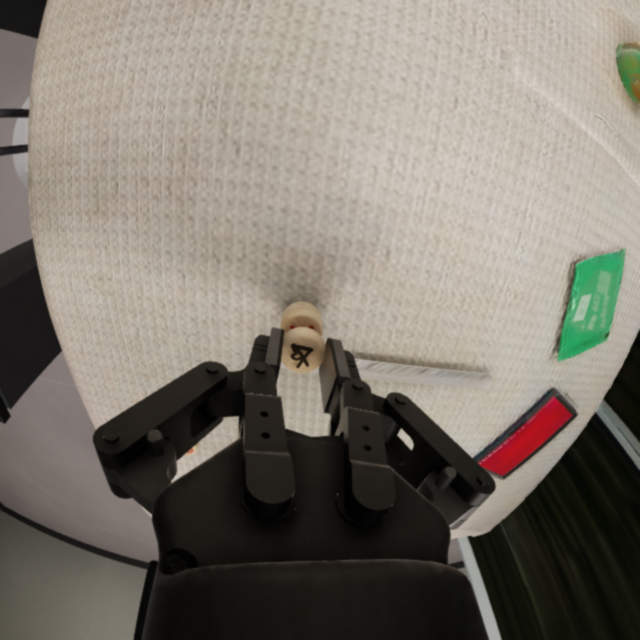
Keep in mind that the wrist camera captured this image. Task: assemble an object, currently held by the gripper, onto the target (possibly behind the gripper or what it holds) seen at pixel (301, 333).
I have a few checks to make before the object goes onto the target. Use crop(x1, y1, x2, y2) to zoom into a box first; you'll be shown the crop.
crop(240, 300, 340, 400)
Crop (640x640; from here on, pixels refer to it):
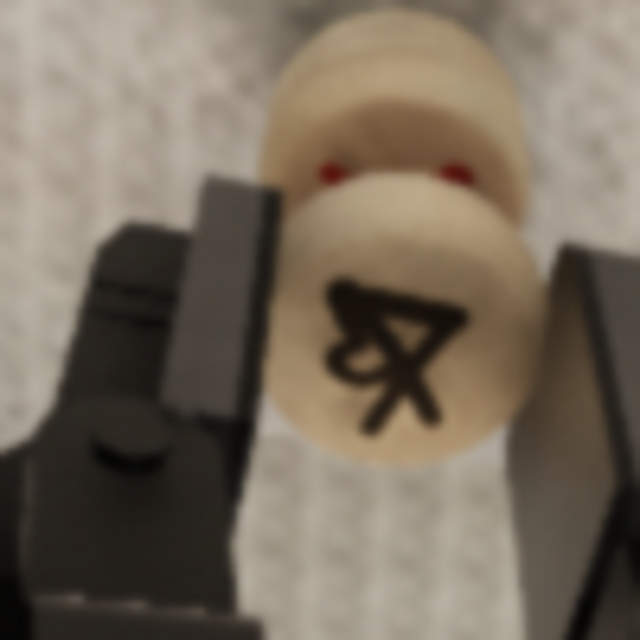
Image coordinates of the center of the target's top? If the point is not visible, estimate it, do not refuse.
(394, 212)
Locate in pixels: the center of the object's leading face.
(397, 286)
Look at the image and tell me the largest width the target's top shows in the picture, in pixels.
258 px
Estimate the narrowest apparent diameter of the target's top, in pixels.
221 px
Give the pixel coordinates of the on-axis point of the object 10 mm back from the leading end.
(397, 349)
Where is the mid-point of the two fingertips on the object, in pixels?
(399, 354)
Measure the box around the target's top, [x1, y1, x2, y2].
[267, 99, 523, 320]
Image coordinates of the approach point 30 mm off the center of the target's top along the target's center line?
(396, 410)
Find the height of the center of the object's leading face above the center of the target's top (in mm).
9.7 mm
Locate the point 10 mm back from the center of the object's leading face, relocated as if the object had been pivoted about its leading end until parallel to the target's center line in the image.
(397, 352)
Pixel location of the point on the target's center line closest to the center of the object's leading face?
(395, 269)
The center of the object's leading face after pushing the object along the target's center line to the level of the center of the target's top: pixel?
(396, 228)
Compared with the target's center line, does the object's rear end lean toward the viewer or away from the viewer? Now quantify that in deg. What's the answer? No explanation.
toward, 1.7°
